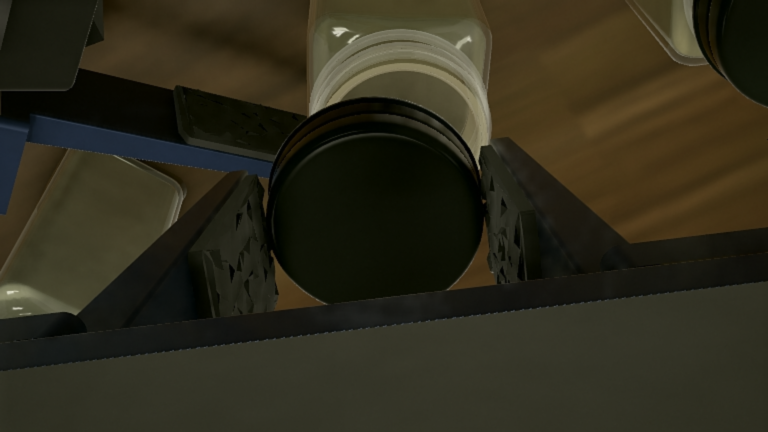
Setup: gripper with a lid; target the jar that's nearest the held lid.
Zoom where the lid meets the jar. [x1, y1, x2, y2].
[170, 0, 520, 350]
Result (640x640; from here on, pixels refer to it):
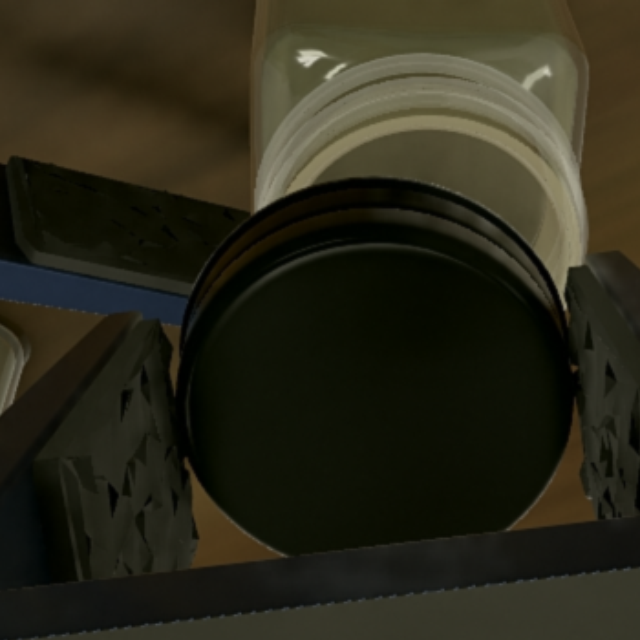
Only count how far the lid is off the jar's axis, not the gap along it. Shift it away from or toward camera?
Toward
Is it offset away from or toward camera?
Away
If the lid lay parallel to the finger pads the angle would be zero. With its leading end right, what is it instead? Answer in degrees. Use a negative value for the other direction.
1
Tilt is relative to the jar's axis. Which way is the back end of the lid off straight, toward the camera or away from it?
Toward the camera, by 5°.
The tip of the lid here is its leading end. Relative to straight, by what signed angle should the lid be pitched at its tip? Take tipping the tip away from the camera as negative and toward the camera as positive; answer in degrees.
+5°
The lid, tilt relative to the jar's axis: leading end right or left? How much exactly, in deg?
1° right
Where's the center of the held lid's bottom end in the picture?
(374, 357)
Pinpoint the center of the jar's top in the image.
(424, 261)
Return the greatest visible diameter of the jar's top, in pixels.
320
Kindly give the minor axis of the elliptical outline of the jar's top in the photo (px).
280
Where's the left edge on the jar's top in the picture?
(263, 275)
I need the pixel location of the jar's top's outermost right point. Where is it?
(585, 247)
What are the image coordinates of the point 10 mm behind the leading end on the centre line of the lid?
(375, 402)
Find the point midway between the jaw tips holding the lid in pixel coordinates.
(378, 408)
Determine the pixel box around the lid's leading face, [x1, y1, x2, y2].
[180, 174, 568, 521]
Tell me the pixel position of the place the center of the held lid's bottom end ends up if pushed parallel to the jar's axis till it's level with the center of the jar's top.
(371, 300)
